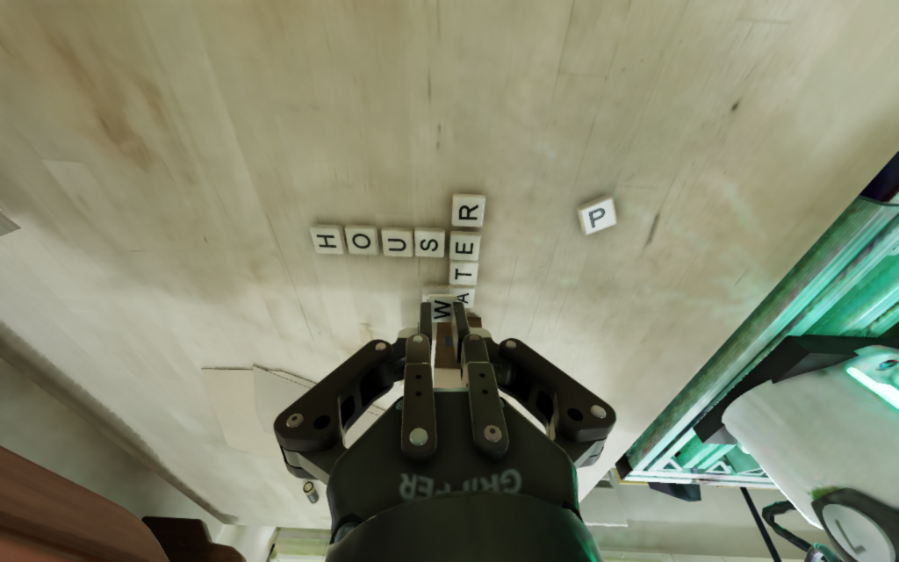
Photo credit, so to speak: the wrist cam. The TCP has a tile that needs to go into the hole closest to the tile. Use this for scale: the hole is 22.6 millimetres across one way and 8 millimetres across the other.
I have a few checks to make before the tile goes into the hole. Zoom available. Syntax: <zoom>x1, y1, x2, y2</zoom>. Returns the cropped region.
<zoom>380, 280, 500, 400</zoom>
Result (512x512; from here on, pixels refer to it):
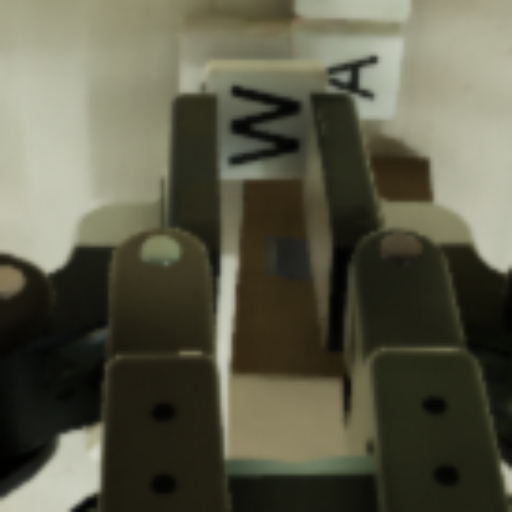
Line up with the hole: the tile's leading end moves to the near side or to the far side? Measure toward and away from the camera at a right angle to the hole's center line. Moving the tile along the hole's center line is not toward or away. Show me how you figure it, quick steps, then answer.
Leading end at (262, 174), hole at (341, 259)
Gap along the axis ≈ 17.0 mm
Pushed straight in, it lands at (260, 247)
Its miss has a component of 7.0 px to the far side
Scale that way ≈ 4.47 px/mm
Offset = 7.0 / 4.47 = 1.6 mm
Final answer: near side
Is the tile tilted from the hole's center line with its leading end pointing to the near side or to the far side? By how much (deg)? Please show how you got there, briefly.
If it were straight, the tile would be seen about 46° from end-on
It's seen about 62° from end-on
Its tail end leans 62 - 46 = 16° to the far side, so its leading end points to the near side
Final answer: 16° to the near side
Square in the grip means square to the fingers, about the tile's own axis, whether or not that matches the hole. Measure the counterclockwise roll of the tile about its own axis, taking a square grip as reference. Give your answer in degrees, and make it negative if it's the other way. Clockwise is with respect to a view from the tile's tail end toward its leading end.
1
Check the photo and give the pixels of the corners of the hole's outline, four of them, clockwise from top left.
(275, 239), (407, 245), (409, 281), (273, 275)
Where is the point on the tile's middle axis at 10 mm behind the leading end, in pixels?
(264, 118)
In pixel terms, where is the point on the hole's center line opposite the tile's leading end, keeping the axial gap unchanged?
(348, 187)
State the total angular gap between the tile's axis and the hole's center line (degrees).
16
